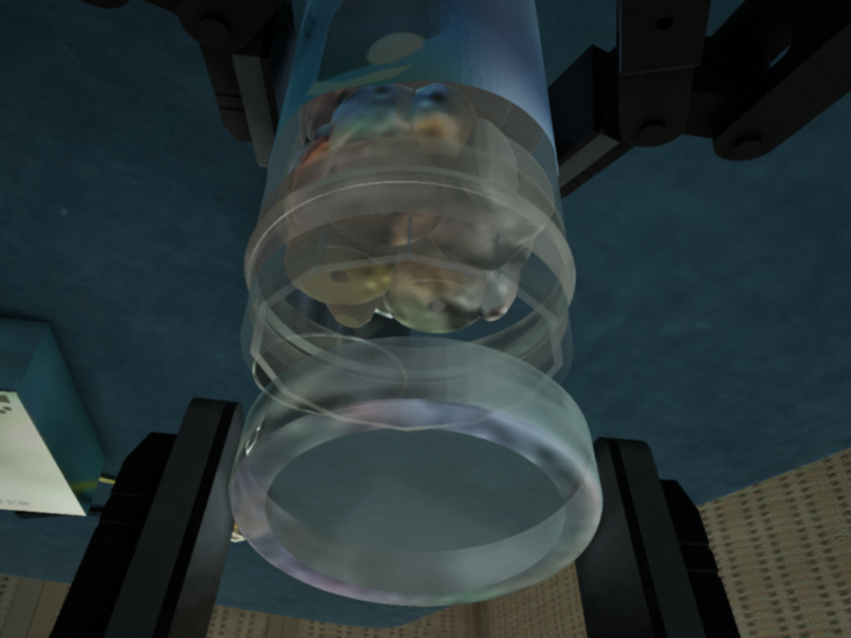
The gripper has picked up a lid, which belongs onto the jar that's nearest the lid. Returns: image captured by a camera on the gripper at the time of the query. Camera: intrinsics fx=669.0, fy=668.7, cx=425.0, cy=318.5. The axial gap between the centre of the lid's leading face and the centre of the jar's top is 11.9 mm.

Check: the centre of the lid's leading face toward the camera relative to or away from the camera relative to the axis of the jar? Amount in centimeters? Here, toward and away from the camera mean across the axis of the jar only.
Away, 1.17 cm
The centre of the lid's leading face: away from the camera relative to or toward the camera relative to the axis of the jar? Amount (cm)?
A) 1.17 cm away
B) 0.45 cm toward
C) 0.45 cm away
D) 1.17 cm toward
A
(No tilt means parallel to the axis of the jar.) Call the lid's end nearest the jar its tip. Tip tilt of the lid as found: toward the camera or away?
As found, the tip is tilted 12° away from the camera.
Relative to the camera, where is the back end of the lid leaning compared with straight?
Toward the camera
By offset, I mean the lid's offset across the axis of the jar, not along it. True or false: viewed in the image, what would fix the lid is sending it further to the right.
False
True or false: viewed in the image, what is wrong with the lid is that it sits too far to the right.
True
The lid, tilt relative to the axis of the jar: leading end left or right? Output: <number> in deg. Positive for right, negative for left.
1
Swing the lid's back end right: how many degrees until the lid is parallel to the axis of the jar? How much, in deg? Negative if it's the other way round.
1
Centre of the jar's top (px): (402, 360)
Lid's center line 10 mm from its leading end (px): (414, 517)
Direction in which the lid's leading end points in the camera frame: [0.02, -0.66, 0.75]
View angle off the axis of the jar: 57°
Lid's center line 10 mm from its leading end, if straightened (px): (415, 523)
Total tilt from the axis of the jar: 12°
